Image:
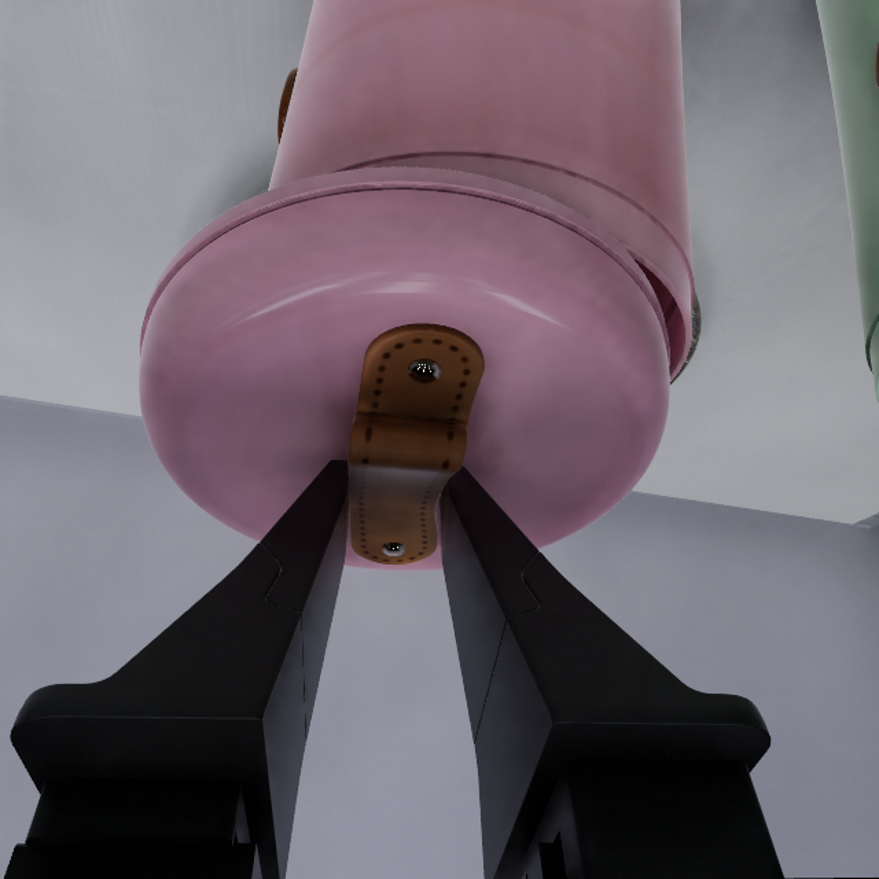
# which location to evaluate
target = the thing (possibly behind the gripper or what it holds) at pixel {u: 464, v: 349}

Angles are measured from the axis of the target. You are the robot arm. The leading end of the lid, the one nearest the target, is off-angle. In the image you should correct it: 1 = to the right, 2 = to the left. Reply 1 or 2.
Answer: 1
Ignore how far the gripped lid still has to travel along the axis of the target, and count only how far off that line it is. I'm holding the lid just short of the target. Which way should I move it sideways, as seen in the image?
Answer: Right.
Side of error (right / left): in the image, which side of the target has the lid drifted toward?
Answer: Left
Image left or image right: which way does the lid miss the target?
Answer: Image left
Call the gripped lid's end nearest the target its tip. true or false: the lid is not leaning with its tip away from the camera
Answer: false
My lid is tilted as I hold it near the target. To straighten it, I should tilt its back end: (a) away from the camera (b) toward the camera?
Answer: a
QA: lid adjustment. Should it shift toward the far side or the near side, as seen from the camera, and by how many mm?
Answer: Far side, 7.4 mm
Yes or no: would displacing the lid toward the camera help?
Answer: No
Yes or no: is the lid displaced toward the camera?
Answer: Yes
